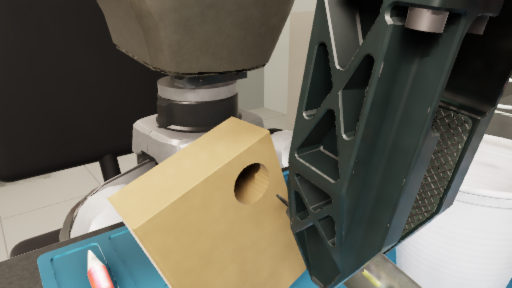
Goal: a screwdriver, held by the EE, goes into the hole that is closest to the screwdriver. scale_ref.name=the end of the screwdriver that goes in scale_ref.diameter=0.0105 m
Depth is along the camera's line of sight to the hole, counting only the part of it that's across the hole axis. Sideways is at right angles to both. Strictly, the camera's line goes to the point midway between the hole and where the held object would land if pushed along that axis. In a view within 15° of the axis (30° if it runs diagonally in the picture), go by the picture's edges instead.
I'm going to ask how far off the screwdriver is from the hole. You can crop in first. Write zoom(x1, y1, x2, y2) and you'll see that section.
zoom(210, 130, 310, 230)
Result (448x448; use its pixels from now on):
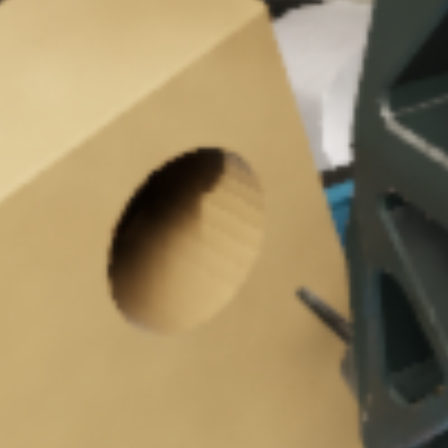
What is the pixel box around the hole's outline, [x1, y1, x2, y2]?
[107, 147, 264, 334]
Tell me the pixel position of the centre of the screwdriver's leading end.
(299,290)
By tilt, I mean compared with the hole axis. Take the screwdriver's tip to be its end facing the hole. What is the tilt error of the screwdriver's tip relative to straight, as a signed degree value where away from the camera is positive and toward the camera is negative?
-9°
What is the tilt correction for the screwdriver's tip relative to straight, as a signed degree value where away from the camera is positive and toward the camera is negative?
+9°
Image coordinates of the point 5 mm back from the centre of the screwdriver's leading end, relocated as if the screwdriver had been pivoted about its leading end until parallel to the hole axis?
(345,317)
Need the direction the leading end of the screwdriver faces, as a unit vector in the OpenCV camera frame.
[-0.62, -0.48, 0.62]
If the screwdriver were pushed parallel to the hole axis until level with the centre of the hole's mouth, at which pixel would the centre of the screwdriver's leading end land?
(211,240)
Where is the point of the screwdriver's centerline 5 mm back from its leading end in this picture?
(345,330)
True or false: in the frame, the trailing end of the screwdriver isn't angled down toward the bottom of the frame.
False
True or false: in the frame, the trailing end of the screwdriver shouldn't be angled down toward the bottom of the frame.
True
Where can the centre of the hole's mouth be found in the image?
(189,242)
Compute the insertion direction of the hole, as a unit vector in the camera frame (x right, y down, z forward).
[-0.62, -0.27, 0.73]
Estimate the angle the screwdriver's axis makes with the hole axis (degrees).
13
